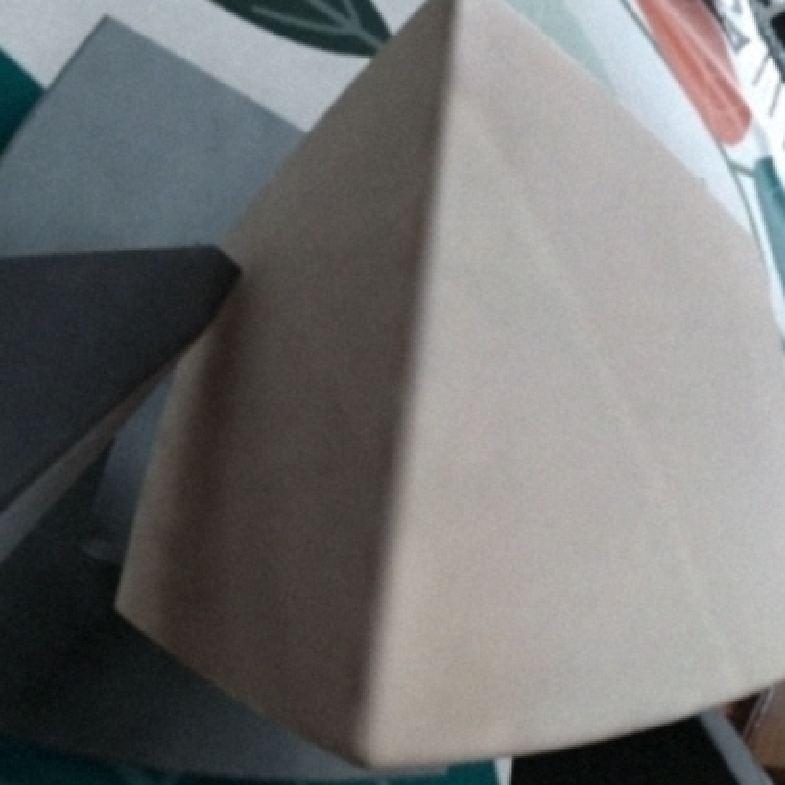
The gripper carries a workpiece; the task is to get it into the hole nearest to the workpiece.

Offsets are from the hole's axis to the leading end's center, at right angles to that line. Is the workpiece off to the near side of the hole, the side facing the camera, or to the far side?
far

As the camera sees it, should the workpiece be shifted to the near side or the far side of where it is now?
the near side

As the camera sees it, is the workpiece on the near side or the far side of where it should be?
the far side

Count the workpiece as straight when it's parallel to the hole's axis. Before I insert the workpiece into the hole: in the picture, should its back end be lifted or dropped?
Dropped

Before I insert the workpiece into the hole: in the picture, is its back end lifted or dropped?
Lifted

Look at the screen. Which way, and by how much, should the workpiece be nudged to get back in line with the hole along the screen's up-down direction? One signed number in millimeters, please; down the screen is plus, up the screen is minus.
-3.1 mm

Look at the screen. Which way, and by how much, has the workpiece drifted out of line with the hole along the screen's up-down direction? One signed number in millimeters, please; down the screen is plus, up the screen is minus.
+3.1 mm

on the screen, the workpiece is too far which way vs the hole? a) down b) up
a
